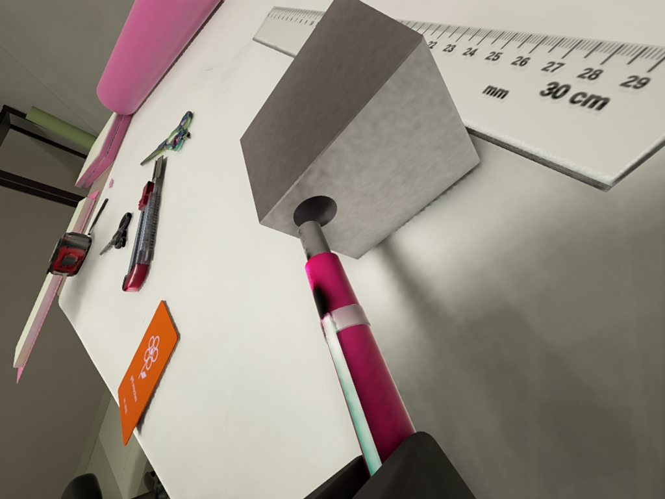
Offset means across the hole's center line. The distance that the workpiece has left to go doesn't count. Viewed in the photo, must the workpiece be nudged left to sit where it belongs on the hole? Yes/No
No

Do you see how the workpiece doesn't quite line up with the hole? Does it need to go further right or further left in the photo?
It needs to go further right.

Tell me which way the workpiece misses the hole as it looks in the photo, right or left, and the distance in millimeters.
Left, 3.4 millimeters

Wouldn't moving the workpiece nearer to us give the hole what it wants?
Yes

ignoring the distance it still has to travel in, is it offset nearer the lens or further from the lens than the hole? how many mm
further from the lens, 4.5 mm

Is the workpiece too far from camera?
Yes

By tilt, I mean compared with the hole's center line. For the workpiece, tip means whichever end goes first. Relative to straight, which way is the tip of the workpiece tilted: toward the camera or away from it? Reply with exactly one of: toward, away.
away

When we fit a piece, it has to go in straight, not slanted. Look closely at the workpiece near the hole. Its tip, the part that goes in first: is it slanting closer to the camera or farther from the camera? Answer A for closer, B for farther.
B

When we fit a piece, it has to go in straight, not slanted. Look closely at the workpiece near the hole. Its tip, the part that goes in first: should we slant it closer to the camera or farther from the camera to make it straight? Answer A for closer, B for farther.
A
